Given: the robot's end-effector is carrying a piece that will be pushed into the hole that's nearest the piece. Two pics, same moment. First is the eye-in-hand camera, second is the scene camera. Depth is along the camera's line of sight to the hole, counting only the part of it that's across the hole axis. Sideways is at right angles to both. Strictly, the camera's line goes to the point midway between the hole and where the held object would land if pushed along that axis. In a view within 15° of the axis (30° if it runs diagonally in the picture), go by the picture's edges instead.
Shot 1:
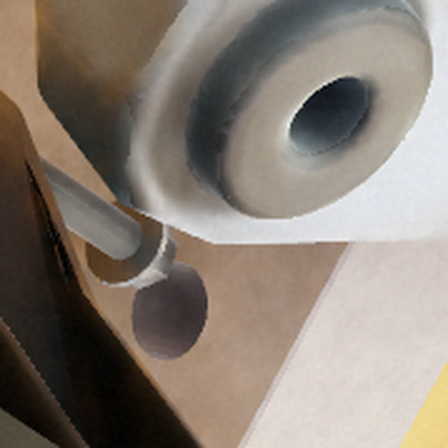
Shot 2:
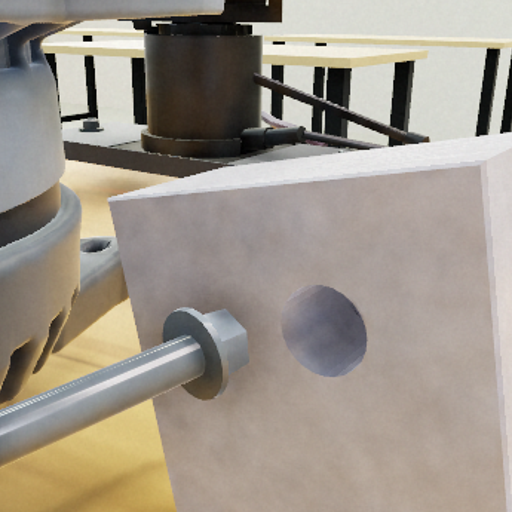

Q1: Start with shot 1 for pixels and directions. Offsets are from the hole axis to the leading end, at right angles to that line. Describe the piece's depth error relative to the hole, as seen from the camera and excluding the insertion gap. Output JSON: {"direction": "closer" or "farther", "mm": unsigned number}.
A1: {"direction": "closer", "mm": 4}
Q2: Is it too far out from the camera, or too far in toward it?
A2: Too far in toward the camera, 4 mm.
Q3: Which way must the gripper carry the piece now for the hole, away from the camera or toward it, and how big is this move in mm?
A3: Away from the camera, 4 mm.
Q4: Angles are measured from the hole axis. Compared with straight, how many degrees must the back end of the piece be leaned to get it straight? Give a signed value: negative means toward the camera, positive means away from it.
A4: +4°
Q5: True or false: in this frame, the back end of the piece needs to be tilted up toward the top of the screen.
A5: False
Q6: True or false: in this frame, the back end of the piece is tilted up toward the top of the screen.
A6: True
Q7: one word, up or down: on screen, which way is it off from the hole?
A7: up
